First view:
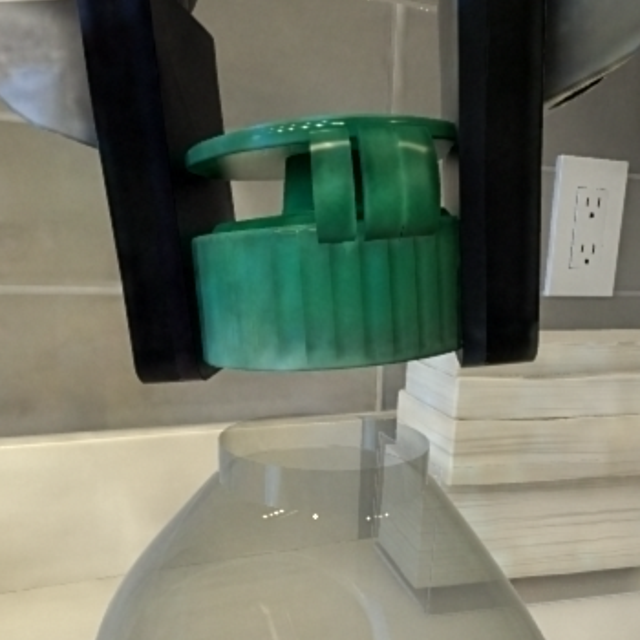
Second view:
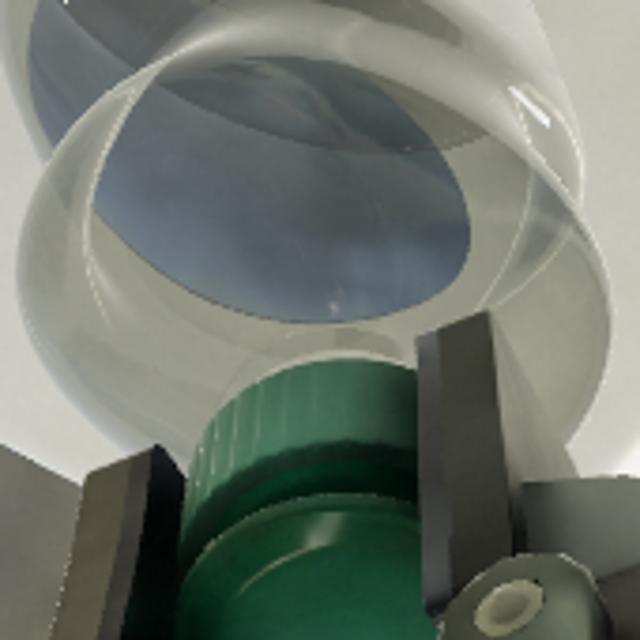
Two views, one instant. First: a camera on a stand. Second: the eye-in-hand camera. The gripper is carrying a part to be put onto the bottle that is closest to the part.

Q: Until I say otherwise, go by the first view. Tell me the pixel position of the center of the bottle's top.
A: [323, 473]
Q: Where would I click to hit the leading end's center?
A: [339, 345]
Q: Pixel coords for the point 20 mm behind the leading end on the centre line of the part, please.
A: [325, 152]
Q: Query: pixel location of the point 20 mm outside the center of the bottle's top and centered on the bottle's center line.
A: [328, 293]
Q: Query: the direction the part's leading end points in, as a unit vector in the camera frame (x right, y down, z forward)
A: [0.08, 0.97, 0.24]
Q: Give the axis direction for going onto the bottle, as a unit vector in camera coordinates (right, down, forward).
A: [-0.03, 0.97, 0.23]
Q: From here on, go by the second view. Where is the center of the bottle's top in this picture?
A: [336, 432]
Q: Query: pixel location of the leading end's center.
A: [349, 493]
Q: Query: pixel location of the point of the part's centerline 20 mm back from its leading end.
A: [345, 638]
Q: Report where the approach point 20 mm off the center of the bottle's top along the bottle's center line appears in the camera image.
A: [349, 548]
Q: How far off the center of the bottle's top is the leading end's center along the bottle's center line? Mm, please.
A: 14.3 mm
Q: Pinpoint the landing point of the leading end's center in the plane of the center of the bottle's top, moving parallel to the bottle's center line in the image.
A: [340, 413]
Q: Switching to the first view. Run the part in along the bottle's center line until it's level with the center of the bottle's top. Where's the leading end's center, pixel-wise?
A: [336, 469]
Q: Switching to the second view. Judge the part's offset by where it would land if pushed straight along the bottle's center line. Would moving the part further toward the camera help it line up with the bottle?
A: No
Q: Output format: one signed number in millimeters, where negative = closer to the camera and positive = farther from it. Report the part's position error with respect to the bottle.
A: -2.0
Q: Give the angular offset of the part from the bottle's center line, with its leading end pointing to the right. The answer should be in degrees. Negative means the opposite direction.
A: 5
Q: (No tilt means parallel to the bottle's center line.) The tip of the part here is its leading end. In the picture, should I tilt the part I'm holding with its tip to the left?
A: Yes
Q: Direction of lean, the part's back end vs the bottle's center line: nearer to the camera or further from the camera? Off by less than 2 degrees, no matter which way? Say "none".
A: Further
